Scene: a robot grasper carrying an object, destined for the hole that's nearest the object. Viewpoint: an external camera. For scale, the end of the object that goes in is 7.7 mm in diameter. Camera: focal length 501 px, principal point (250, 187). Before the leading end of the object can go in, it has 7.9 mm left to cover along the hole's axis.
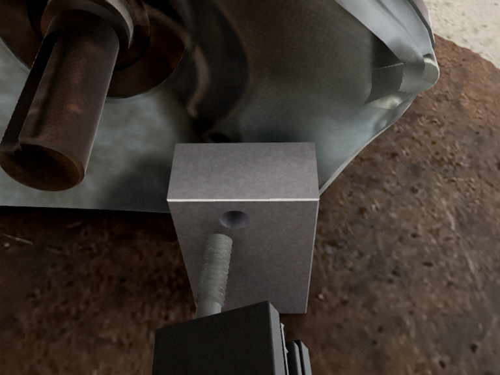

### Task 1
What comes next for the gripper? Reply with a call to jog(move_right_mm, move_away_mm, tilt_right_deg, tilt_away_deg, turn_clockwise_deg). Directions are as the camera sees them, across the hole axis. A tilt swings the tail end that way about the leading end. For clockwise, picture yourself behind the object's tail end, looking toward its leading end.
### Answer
jog(4.4, 0.3, 4, -2, 0)
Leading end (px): (219, 240)
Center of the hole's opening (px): (235, 220)
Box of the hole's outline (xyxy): [219, 210, 251, 228]
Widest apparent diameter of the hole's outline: 32 px
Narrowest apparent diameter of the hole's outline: 18 px
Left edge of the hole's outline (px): (219, 219)
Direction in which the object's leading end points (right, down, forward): [0.09, -0.79, 0.61]
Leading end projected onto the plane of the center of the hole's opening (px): (220, 218)
